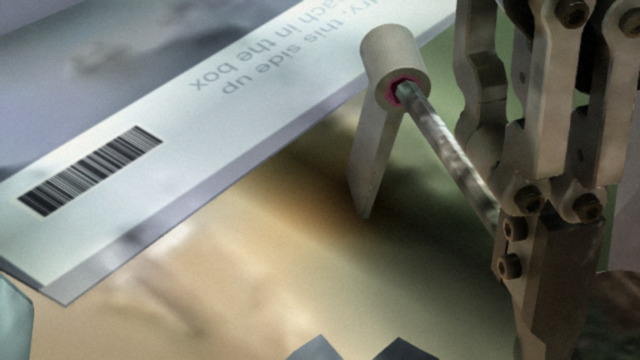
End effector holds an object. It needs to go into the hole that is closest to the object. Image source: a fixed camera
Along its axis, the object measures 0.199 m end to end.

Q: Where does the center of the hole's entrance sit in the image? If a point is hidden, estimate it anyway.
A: [403, 90]
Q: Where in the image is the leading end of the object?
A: [406, 89]
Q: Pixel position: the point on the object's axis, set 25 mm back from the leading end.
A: [439, 143]
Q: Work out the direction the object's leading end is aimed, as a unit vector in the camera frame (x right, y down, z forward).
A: [-0.32, -0.62, 0.72]
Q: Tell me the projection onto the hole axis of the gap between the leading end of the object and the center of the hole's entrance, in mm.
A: 5.0
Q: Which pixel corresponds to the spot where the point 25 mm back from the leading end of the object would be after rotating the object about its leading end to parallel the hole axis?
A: [426, 145]
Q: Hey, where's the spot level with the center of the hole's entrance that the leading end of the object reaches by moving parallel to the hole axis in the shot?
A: [402, 78]
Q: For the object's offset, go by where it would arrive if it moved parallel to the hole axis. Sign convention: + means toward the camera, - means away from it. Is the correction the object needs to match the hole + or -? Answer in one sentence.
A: The correction is -.
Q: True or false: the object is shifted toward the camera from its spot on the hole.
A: True
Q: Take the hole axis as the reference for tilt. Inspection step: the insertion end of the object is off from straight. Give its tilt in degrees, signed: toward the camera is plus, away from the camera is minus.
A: 3.0°
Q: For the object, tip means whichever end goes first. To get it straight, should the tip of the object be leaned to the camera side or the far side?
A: Lean it 3.0° to the far side.
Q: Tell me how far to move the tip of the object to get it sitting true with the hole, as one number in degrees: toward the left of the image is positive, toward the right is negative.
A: -7.8°
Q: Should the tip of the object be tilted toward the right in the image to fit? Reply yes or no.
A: yes
